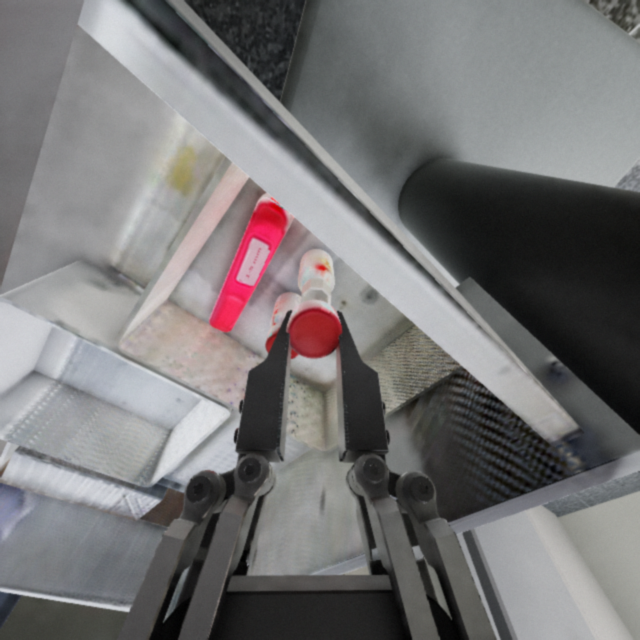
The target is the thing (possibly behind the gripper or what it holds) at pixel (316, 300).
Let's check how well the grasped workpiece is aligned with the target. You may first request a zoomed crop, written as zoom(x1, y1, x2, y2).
zoom(240, 230, 390, 380)
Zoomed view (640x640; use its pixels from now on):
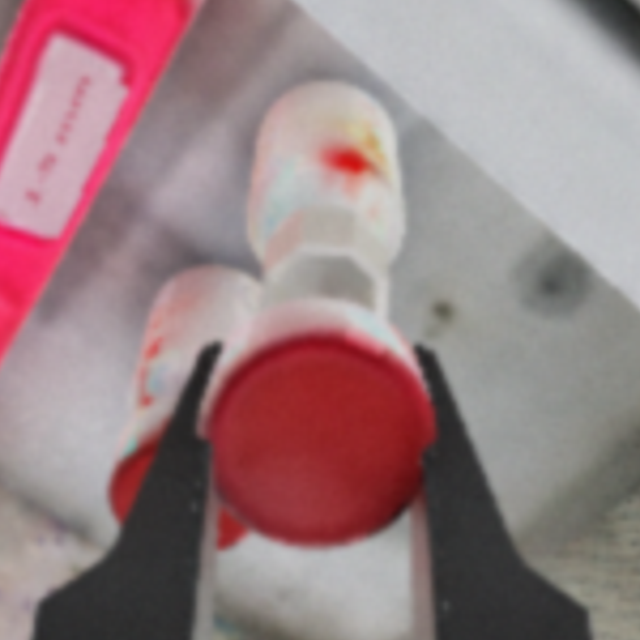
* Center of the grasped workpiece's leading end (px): (317, 402)
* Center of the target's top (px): (325, 302)
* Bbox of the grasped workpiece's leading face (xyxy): [208, 296, 425, 502]
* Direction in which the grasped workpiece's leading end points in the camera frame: [-0.02, -0.30, 0.95]
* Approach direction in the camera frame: [0.00, -0.55, 0.83]
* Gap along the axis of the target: 34 mm
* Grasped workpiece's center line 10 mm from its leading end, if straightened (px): (316, 460)
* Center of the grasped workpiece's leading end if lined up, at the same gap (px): (322, 458)
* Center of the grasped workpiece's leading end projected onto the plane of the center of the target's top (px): (320, 252)
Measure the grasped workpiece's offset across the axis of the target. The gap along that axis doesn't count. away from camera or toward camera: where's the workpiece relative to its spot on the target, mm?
toward camera, 7 mm
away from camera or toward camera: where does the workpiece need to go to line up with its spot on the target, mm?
away from camera, 7 mm
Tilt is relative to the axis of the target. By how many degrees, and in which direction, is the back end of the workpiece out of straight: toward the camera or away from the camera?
16°, toward the camera
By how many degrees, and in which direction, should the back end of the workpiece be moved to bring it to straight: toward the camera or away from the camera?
16°, away from the camera
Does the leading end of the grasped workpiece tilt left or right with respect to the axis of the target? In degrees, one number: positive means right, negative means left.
0
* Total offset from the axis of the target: 7 mm
